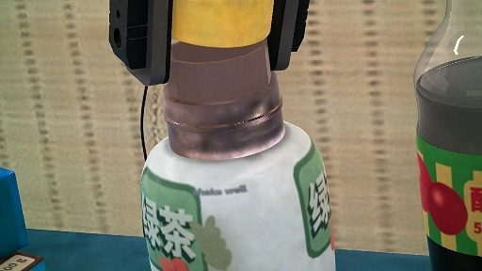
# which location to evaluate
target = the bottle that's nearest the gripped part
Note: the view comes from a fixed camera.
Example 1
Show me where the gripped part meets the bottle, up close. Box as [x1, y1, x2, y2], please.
[100, 0, 300, 200]
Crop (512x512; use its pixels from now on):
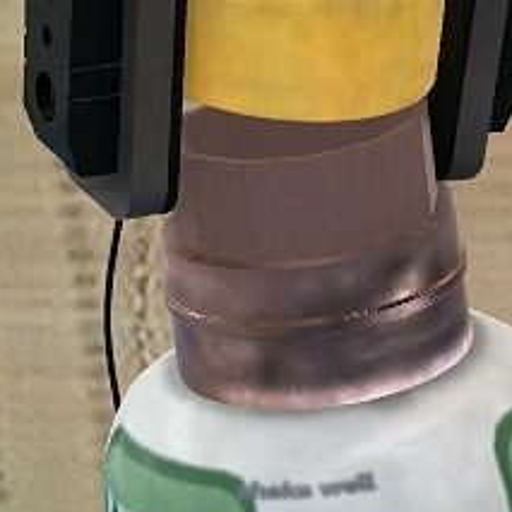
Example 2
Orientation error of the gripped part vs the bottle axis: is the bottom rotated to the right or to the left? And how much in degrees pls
13° left
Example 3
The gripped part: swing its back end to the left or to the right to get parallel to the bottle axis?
left
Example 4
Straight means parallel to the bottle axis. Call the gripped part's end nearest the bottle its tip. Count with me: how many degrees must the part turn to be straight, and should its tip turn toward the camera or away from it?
7 degrees, toward the camera.
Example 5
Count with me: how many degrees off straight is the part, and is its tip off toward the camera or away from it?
7 degrees, away from the camera.
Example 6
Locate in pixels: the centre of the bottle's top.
(294, 119)
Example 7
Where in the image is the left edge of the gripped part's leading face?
(124, 46)
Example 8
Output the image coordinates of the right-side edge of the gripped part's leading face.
(434, 71)
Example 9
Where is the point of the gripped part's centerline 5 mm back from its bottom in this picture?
(284, 23)
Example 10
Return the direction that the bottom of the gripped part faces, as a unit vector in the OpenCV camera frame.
[-0.12, 0.88, 0.46]
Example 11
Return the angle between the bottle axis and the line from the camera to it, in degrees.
73
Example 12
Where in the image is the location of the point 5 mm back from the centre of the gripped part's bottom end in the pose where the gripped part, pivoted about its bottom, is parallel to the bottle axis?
(275, 22)
